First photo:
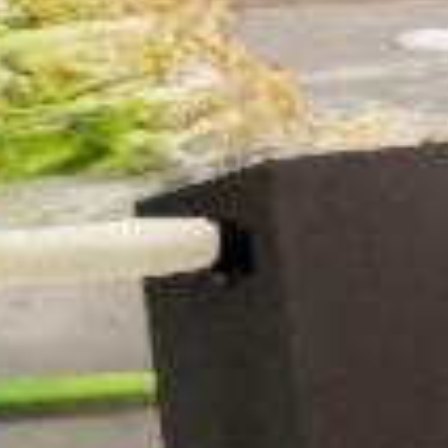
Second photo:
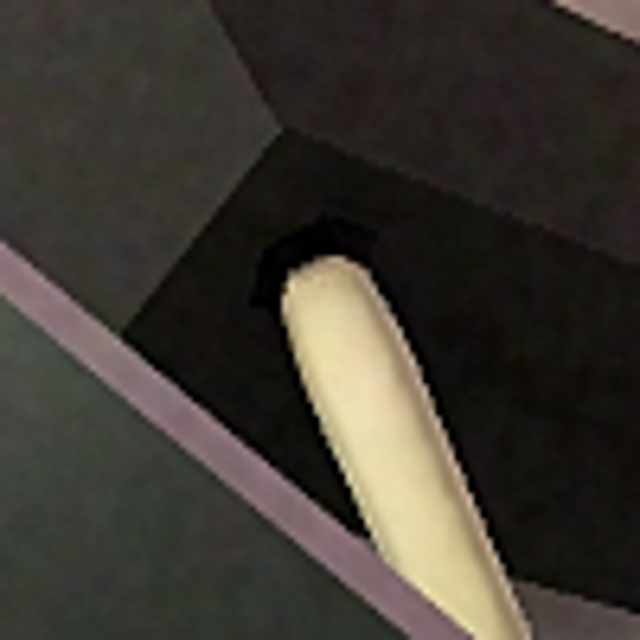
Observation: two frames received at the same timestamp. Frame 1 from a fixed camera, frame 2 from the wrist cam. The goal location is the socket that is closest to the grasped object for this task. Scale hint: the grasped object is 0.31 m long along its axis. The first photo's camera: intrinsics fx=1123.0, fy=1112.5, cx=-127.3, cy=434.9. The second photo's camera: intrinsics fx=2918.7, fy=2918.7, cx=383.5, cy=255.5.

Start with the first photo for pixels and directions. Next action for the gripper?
Tilt the grasped object's tail end 2.2 degrees down in the image and 3.4 degrees toward the camera, pivoting on its leading end. Move the grasped object 1.8 mm down in the image and 0.9 mm away from the camera. Then push it straight in.
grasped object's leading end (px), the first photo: (216, 242)
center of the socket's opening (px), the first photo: (229, 255)
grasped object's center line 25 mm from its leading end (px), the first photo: (25, 257)
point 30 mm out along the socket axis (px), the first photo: (10, 283)
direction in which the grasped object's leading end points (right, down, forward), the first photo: [0.96, -0.12, 0.25]
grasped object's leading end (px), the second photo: (316, 274)
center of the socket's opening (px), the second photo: (313, 268)
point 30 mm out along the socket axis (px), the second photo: (489, 587)
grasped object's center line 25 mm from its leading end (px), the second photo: (437, 552)
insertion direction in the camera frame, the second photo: [-0.37, -0.64, 0.67]
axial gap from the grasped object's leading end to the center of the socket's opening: 2.5 mm
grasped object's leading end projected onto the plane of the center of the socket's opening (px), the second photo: (303, 250)
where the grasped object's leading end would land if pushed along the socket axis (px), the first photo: (233, 239)
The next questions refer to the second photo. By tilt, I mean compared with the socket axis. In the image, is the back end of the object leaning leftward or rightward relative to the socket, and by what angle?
Leftward, 4.0°
